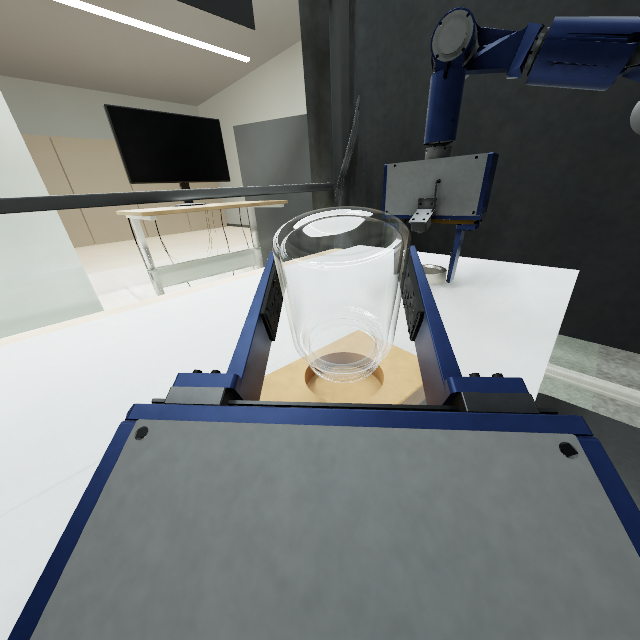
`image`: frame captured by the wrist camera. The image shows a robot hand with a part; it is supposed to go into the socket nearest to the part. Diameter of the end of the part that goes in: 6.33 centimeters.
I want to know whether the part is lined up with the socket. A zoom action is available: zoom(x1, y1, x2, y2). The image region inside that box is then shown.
zoom(170, 130, 480, 440)
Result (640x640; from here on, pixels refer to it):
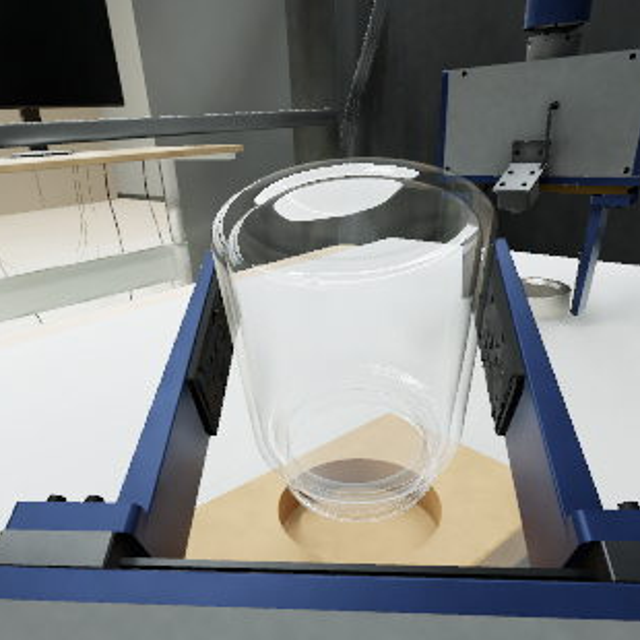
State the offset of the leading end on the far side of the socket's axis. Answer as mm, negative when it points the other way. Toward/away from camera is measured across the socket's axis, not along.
3.0
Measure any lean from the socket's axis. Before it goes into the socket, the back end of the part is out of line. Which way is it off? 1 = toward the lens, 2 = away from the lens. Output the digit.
1
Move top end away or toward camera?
away
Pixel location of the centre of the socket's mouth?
(358, 503)
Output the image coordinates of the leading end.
(356, 457)
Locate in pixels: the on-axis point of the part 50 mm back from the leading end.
(355, 359)
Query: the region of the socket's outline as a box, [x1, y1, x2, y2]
[278, 458, 441, 563]
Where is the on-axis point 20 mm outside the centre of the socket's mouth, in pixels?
(357, 462)
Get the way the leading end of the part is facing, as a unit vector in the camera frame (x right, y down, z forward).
[0.07, 0.73, 0.68]
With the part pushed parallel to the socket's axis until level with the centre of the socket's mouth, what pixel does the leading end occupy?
(357, 499)
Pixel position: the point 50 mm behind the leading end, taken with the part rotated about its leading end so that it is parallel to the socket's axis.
(354, 337)
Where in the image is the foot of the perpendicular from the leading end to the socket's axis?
(357, 461)
